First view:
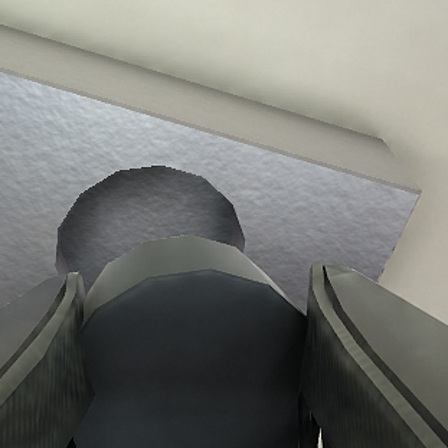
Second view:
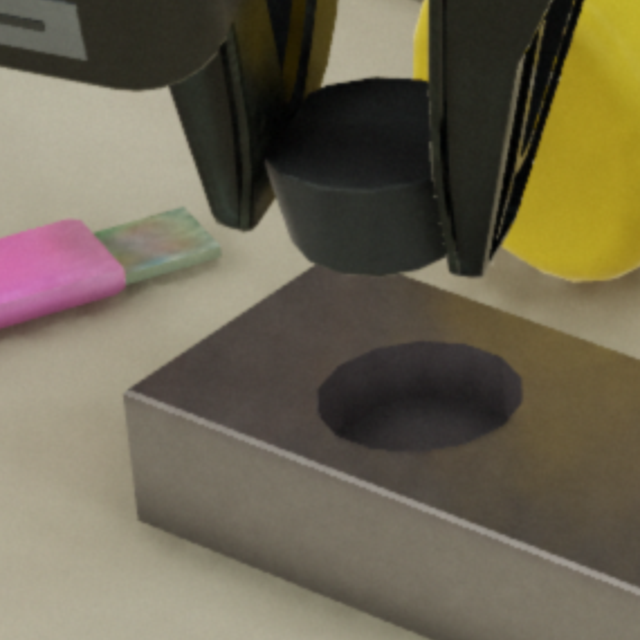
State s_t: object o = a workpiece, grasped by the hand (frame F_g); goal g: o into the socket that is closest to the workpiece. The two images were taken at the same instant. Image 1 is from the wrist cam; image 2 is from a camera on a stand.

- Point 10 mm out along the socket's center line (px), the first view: (158, 297)
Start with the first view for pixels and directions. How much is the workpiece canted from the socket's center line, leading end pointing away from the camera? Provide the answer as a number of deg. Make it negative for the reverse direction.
1
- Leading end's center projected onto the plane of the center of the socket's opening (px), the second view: (397, 418)
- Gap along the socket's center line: 22.2 mm
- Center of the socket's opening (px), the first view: (150, 253)
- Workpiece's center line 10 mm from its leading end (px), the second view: (374, 148)
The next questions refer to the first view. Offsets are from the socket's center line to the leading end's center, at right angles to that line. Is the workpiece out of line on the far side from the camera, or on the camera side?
On the camera side, 4.5 mm.
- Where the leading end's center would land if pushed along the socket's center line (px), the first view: (156, 216)
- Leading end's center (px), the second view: (382, 233)
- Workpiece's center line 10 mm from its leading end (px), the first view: (190, 379)
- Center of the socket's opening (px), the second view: (419, 395)
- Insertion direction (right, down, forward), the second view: [0.05, 0.83, 0.56]
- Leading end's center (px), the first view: (177, 319)
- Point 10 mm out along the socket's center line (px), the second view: (412, 313)
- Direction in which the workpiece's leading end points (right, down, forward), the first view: [-0.04, -0.38, 0.92]
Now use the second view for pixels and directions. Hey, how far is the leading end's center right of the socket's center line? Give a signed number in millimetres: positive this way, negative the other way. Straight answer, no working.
-2.5
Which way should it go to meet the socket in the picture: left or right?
Right
